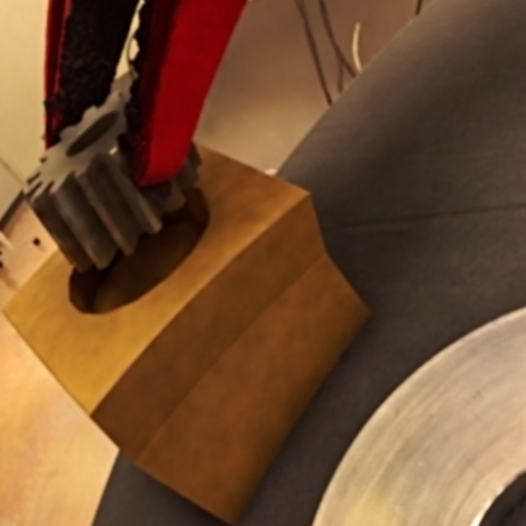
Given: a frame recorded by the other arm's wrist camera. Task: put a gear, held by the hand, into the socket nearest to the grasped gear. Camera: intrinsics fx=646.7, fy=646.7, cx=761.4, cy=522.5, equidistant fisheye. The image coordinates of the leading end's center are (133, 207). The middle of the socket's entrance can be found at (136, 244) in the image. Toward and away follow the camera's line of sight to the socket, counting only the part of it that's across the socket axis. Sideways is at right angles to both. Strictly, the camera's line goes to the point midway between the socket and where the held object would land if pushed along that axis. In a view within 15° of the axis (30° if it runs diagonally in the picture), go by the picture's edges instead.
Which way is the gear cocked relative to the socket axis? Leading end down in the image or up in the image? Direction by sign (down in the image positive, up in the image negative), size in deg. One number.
-5
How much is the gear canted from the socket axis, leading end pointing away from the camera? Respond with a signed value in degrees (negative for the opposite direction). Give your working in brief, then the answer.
Leading end at (133, 207)
10 mm back along its center line: (117, 179)
If it were straight, that would be at (120, 178)
The difference has a component of 1.0 px away from the camera
At about 1.59 px/mm, that's 1.0 / 1.59 = 0.6 mm
Its back end leans asin(0.6 / 10) = 3° that way, so its leading end points toward the camera
Answer: -3
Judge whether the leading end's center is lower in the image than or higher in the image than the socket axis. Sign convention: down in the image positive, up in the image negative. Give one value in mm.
-3.5
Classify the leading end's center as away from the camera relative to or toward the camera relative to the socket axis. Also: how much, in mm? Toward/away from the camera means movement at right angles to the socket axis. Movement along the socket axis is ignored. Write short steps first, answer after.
Leading end at (133, 207), socket at (136, 244)
Gap along the axis ≈ 5.4 mm
Pushed straight in, it lands at (141, 223)
Its miss has a component of 15.0 px away from the camera
Scale that way ≈ 1.82 px/mm
Offset = 15.0 / 1.82 = 8.2 mm
Answer: Away, 8.2 mm
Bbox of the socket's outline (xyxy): [68, 185, 210, 313]
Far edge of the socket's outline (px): (120, 210)
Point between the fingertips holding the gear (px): (115, 189)
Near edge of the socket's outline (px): (157, 286)
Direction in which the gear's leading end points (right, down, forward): [-0.19, 0.38, 0.91]
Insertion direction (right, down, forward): [-0.28, 0.39, 0.87]
